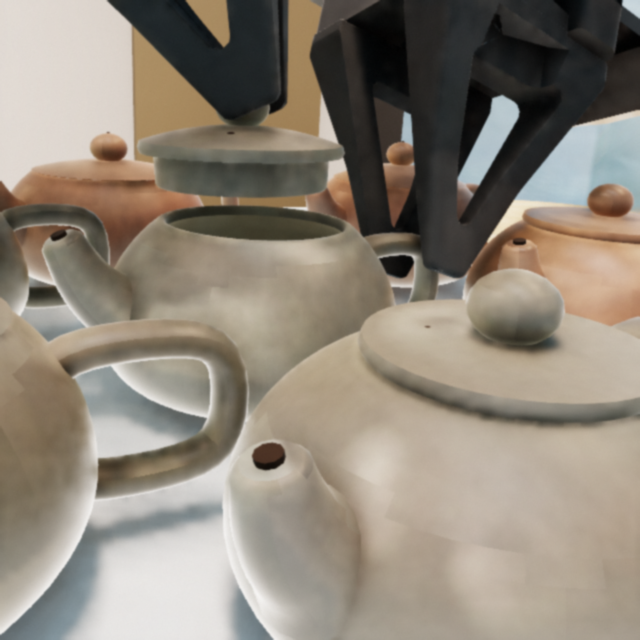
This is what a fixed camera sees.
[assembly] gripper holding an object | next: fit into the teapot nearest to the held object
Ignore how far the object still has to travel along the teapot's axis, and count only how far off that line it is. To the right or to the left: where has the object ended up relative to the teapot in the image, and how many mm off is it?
To the left, 3.9 mm
